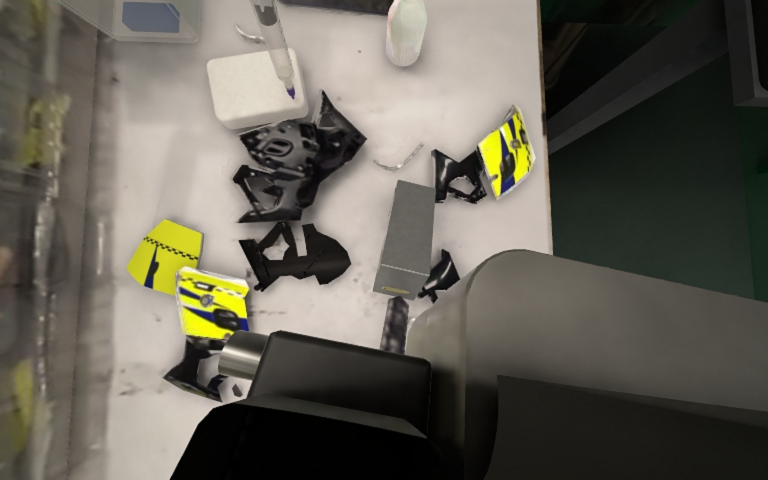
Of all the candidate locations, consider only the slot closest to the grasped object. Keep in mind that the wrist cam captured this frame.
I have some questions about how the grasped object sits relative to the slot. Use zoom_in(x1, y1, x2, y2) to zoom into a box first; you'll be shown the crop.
zoom_in(340, 270, 450, 380)
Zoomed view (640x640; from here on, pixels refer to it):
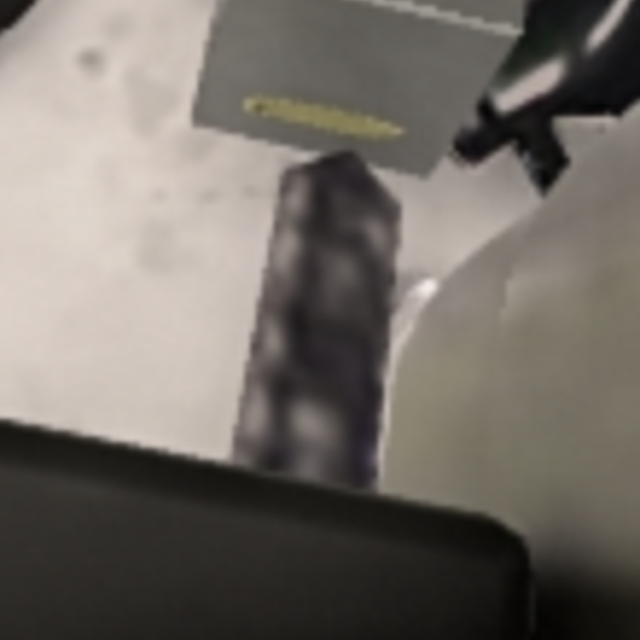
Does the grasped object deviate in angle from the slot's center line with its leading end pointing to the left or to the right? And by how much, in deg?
1° left
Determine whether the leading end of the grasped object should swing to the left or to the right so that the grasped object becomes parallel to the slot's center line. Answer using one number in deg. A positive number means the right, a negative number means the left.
1
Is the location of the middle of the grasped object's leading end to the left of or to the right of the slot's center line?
right
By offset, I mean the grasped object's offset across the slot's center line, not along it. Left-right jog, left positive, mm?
2.2 mm
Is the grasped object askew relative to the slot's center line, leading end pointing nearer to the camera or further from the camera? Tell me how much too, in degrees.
4° nearer
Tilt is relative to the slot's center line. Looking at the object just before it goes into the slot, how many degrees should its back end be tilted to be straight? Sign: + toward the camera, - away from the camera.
+4°
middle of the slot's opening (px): (324, 117)
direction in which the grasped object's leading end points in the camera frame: [0.15, -0.83, 0.54]
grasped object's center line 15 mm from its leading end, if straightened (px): (320, 304)
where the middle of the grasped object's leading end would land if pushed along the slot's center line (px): (347, 120)
